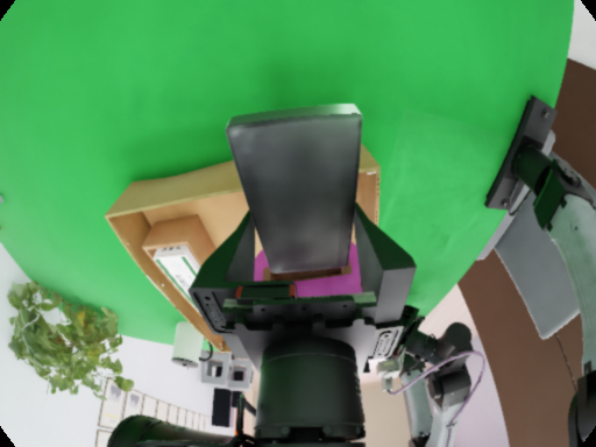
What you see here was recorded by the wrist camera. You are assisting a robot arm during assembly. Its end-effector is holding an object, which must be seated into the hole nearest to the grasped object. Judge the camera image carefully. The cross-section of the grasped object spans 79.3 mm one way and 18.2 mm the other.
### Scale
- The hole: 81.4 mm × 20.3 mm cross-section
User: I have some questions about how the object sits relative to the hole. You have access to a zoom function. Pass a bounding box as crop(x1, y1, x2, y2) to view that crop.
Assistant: crop(170, 50, 490, 370)
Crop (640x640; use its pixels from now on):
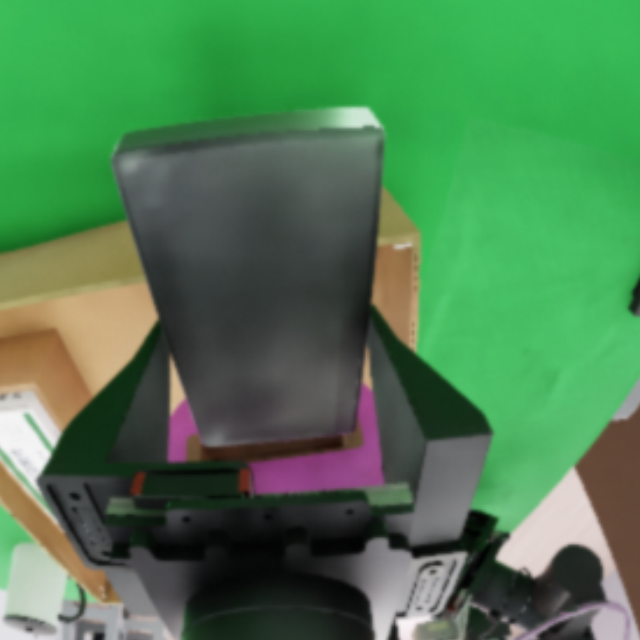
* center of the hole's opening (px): [273, 441]
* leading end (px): [278, 428]
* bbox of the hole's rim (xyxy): [200, 417, 348, 465]
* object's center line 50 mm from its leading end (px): [271, 368]
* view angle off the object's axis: 31.6°
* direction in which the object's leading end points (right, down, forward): [0.09, 0.65, 0.75]
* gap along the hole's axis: 18.5 mm
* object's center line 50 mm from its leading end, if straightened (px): [265, 359]
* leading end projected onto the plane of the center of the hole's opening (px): [281, 448]

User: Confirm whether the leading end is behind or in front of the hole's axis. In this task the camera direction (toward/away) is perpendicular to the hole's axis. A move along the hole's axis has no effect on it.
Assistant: in front

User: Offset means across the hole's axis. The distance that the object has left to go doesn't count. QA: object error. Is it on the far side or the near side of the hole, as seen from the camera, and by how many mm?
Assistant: Near side, 5.8 mm

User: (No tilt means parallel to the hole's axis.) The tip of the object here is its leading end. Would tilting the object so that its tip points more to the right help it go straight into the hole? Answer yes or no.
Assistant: yes

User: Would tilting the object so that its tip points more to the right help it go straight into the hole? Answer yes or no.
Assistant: yes

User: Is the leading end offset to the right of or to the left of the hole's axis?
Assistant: right

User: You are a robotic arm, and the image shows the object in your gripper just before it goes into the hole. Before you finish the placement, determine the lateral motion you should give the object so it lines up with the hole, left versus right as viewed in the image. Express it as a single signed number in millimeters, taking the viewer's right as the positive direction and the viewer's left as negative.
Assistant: -4.0 mm

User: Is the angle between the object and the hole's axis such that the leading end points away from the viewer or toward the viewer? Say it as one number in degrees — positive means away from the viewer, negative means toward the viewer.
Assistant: +6.6

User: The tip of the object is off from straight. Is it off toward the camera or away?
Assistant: away
